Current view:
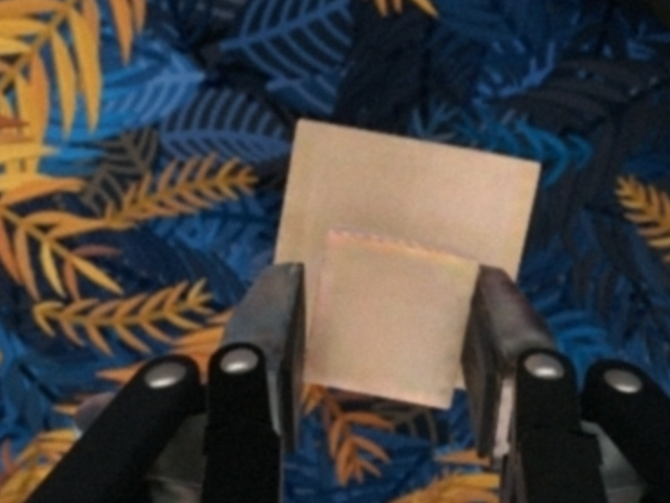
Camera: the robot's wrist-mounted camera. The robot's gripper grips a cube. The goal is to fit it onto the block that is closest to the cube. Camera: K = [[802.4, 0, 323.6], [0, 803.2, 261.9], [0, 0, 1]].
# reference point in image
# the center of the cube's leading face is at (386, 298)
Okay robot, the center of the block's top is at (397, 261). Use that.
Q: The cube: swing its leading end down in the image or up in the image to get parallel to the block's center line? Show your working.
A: Leading end at (386, 298)
20 mm back along its center line: (388, 313)
If it were straight, that would be at (396, 320)
The difference has a component of 7.2 px up in the image
At about 4.75 px/mm, that's 7.2 / 4.75 = 1.5 mm
Its back end leans asin(1.5 / 20) = 4° that way, so its leading end points down in the image
Answer: up

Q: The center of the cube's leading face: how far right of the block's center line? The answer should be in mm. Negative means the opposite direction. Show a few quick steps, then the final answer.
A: Leading end at (386, 298), block at (397, 261)
Gap along the axis ≈ 14.8 mm
Pushed straight on, it lands at (380, 284)
Its miss has a component of 17.0 px left
Scale that way ≈ 4.04 px/mm
Offset = 17.0 / 4.04 = 4.2 mm
Answer: -4.2

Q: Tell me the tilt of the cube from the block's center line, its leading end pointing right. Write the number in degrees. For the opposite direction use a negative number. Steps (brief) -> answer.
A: Leading end at (386, 298)
20 mm back along its center line: (388, 313)
If it were straight, that would be at (396, 320)
The difference has a component of 7.9 px left
At about 4.87 px/mm, that's 7.9 / 4.87 = 1.6 mm
Its back end leans asin(1.6 / 20) = 5° that way, so its leading end points right
Answer: 5

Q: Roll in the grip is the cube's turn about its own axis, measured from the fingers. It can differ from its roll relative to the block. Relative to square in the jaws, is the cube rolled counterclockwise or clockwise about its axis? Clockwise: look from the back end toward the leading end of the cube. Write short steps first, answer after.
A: Across its leading end, its midline runs from (322, 286) to (450, 310)
Square in the fingers, that would run from (321, 297) to (451, 299)
So it's rolled about 10° clockwise
Answer: clockwise

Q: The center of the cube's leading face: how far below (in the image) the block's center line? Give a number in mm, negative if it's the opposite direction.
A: 5.8

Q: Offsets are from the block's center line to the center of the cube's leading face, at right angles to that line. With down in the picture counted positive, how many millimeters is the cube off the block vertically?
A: 5.8 mm

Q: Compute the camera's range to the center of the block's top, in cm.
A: 19.8 cm

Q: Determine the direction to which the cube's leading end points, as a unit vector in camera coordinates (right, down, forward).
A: [0.06, -0.11, 0.99]

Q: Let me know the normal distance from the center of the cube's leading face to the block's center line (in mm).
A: 7.1 mm

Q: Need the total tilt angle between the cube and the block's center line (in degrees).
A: 6°
